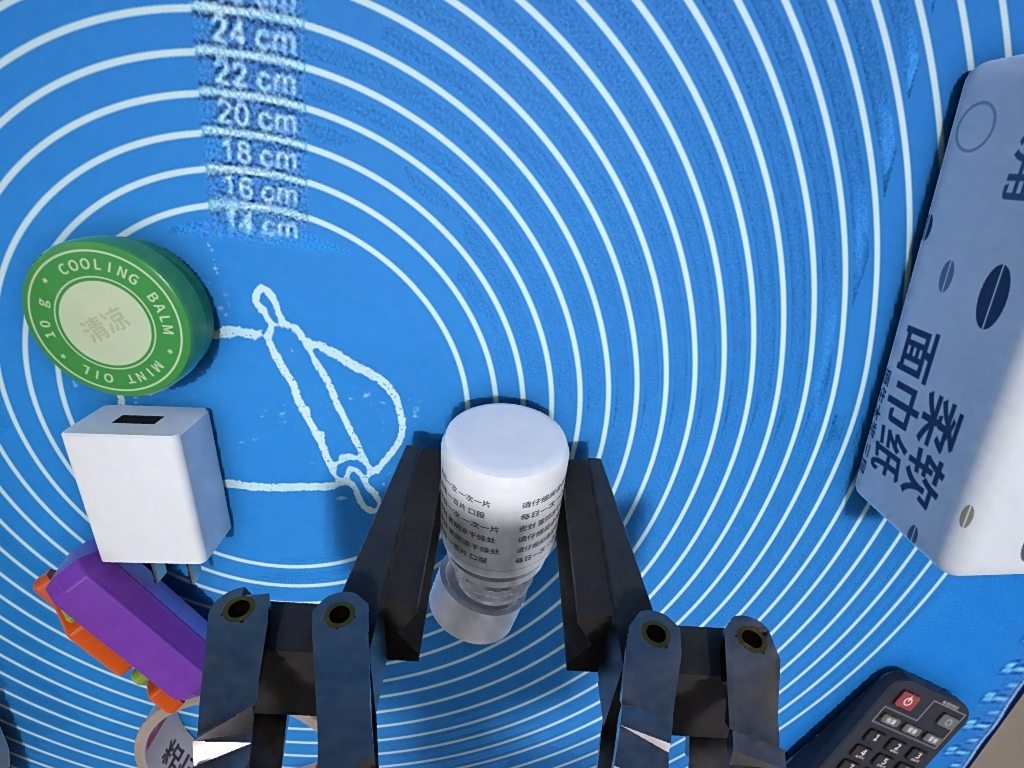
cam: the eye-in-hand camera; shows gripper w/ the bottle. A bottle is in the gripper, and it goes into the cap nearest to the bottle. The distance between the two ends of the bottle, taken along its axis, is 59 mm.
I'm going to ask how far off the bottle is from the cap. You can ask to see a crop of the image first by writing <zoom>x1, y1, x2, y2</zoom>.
<zoom>320, 350, 650, 680</zoom>
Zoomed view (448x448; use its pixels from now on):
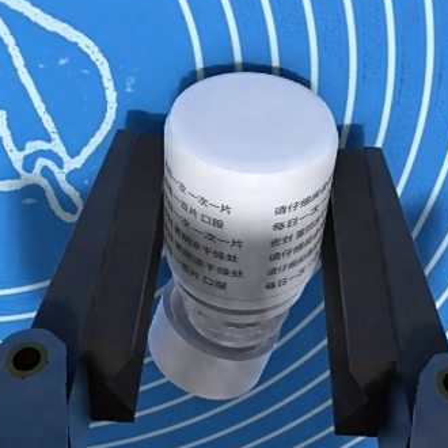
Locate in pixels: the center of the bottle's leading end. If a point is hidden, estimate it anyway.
(236, 303)
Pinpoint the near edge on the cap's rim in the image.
(206, 345)
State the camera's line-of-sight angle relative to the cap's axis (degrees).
49
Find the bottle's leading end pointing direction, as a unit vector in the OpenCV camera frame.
[-0.08, 0.85, 0.52]
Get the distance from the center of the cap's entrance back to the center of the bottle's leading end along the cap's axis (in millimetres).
7
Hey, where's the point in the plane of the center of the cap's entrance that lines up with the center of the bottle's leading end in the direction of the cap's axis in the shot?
(228, 323)
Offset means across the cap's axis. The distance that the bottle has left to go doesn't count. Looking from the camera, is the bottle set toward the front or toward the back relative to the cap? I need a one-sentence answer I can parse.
It is set toward the front.
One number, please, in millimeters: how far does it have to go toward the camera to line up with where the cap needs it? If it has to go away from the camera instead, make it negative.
-4 mm
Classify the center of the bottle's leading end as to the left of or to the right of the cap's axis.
right
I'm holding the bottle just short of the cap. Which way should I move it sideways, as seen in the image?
Left.
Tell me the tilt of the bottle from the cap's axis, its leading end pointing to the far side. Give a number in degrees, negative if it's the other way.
+13
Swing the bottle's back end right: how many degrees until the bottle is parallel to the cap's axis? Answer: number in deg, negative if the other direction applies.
+12
